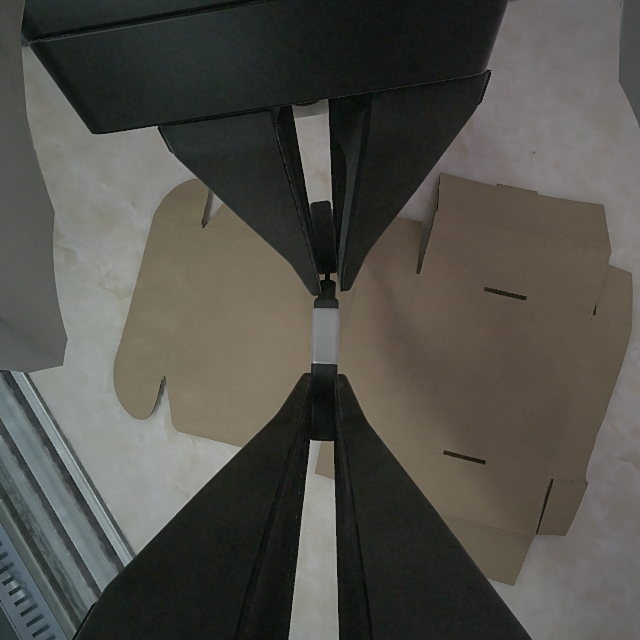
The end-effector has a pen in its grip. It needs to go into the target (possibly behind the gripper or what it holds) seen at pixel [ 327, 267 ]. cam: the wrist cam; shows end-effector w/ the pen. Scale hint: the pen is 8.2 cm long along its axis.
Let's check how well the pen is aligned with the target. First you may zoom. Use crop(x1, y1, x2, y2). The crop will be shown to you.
crop(280, 250, 380, 350)
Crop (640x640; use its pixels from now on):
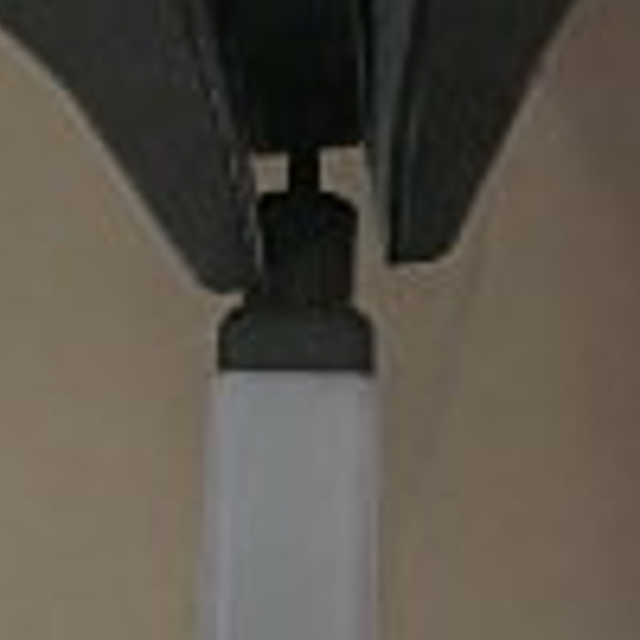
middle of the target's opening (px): [305, 113]
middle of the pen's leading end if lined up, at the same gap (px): [308, 134]
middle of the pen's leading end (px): [304, 137]
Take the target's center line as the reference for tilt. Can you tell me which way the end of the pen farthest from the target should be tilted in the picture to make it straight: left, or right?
Right
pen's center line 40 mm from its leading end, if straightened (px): [361, 597]
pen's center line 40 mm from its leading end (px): [289, 606]
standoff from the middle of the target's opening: 2.0 mm
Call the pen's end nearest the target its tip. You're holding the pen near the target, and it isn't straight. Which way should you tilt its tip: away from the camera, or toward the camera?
away
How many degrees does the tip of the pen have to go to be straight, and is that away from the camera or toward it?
4°, away from the camera
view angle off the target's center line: 59 degrees
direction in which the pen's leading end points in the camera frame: [0.04, -0.97, 0.24]
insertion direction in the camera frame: [-0.10, -0.94, 0.32]
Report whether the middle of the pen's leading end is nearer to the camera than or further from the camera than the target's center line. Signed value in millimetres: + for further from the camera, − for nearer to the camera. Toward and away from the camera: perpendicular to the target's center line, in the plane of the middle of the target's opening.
0.4
